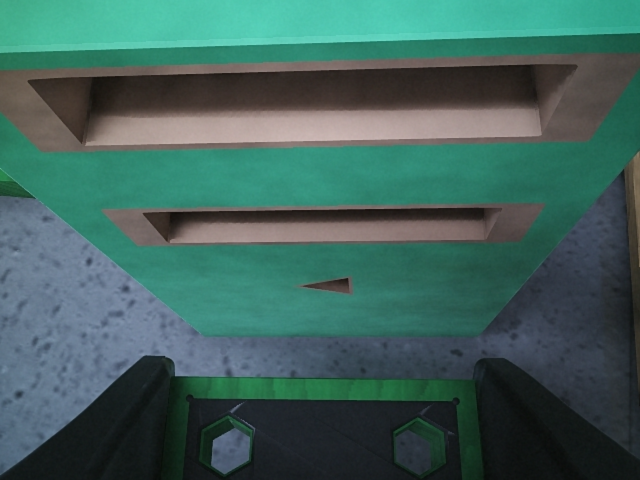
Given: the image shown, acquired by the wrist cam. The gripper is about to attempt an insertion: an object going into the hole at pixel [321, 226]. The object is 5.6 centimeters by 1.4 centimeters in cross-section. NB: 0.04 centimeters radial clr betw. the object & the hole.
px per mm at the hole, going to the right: 6.0
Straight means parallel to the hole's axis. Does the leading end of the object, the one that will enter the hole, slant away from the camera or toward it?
away
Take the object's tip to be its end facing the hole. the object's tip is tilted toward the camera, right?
no
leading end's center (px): [322, 385]
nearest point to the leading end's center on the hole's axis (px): [320, 365]
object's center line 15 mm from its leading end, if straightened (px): [321, 468]
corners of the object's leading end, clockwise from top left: [169, 375], [476, 379], [459, 393], [183, 390]
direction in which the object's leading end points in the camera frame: [0.01, -0.91, 0.41]
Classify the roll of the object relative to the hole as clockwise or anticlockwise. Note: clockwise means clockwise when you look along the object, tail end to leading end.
clockwise
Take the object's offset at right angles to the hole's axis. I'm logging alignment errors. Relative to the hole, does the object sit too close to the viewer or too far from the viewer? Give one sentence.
It sits too far from the viewer.
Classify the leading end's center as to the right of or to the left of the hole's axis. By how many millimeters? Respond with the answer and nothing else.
right, 0.5 mm
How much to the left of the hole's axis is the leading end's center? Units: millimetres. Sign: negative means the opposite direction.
-0.5
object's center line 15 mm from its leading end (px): [322, 467]
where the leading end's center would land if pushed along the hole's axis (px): [323, 270]
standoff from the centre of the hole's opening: 23.1 mm
